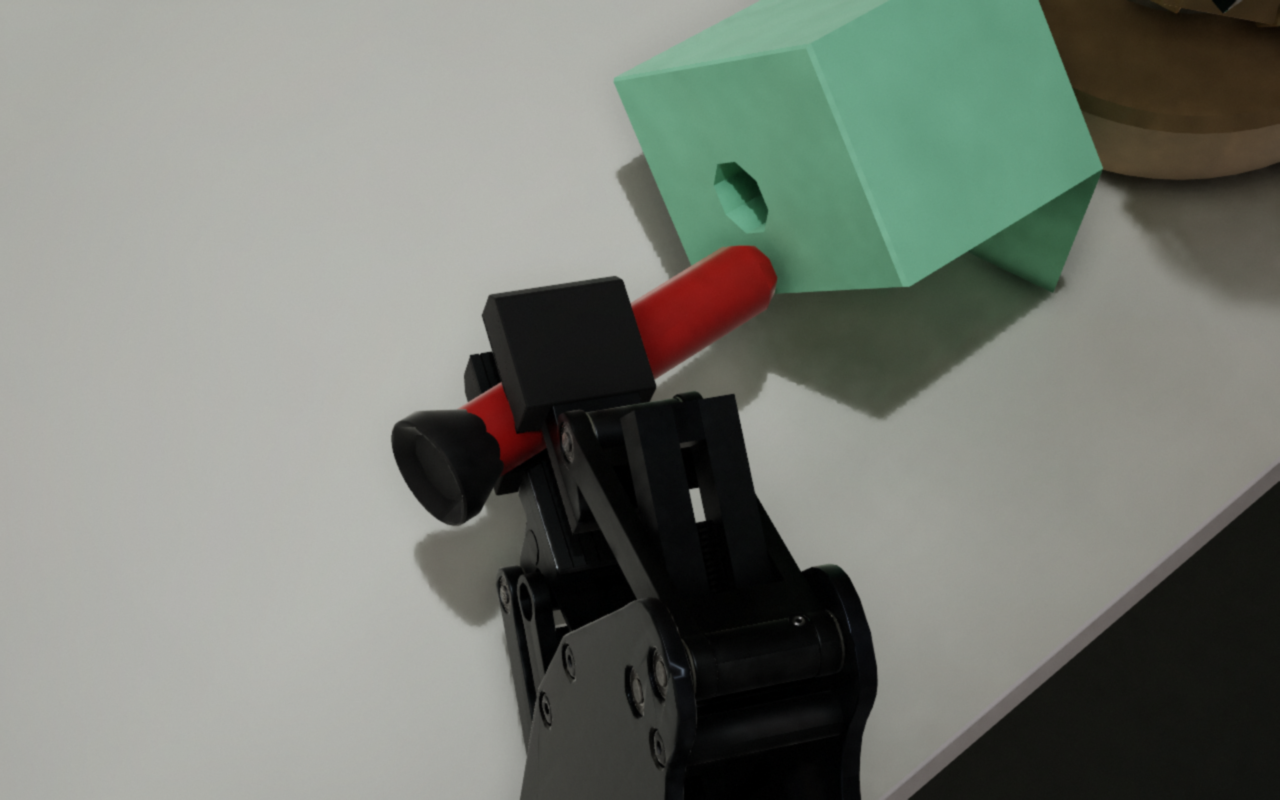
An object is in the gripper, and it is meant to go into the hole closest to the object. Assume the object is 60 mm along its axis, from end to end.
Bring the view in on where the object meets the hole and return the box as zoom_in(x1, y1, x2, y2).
zoom_in(580, 110, 890, 420)
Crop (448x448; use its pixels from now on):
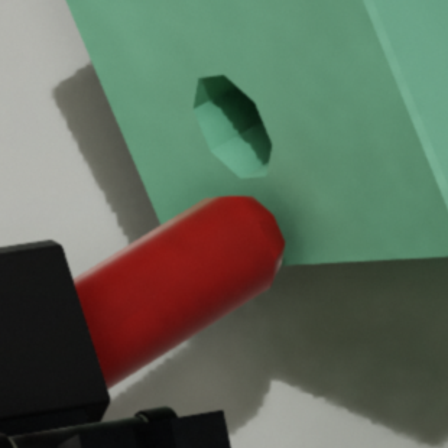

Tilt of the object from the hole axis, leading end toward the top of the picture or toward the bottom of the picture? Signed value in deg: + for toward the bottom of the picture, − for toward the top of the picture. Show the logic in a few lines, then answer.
Leading end at [260, 228]
20 mm back along its center line: [107, 323]
If it were straight, that would be at [105, 319]
The difference has a component of 4.5 px toward the bottom of the picture
At about 10.46 px/mm, that's 4.5 / 10.46 = 0.4 mm
Its rear end leans asin(0.4 / 20) = 1° that way, so its leading end points toward the top of the picture
Answer: -1

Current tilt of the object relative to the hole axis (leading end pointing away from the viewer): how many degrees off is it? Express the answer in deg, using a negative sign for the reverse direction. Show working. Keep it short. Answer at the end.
If it were straight, the object would be seen about 59° from end-on
It's seen about 59° from end-on
Its rear end leans 59 - 59 = 0°
Answer: 0
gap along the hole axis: 2.2 mm
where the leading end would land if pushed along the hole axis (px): [276, 219]
